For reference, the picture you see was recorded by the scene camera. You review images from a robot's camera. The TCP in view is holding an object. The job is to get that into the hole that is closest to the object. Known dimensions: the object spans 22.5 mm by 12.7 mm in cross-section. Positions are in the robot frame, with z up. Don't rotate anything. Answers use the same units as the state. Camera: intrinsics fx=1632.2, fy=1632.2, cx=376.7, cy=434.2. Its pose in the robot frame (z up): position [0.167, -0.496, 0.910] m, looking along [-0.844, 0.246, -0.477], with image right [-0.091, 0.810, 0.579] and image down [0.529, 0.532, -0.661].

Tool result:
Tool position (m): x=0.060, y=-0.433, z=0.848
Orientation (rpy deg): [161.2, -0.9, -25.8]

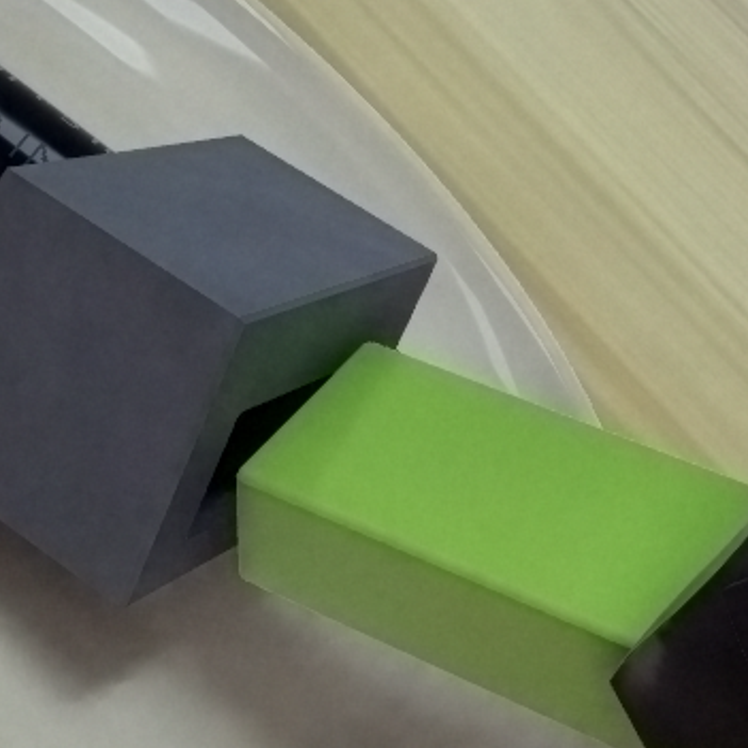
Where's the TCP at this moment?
x=0.060, y=-0.433, z=0.848
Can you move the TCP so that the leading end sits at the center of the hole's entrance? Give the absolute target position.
x=0.059, y=-0.435, z=0.847
